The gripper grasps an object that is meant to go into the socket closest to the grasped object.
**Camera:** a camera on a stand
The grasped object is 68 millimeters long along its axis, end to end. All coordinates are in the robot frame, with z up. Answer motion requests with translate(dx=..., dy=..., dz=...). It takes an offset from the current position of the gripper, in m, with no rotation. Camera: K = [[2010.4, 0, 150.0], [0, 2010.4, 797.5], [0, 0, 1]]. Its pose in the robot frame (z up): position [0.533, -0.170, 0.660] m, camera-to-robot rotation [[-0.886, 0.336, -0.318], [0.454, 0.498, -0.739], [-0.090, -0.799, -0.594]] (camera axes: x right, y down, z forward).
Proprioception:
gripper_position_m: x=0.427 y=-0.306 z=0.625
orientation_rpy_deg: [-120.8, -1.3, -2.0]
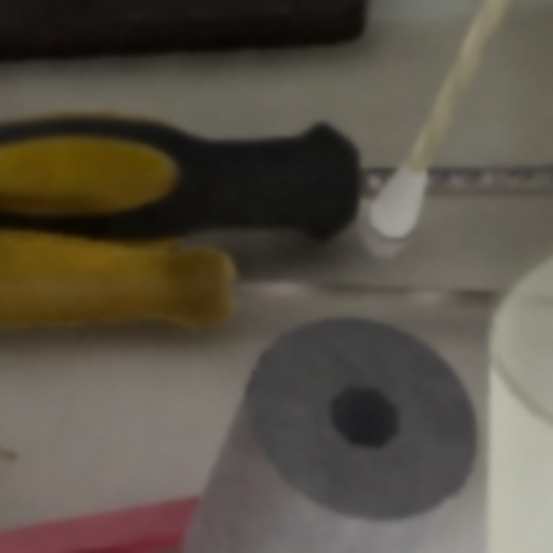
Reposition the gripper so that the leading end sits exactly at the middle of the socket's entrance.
translate(dx=-0.005, dy=-0.012, dz=-0.025)
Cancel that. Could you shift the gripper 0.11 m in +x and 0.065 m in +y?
translate(dx=0.110, dy=0.065, dz=0.000)
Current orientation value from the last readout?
[-120.8, -1.3, -2.0]
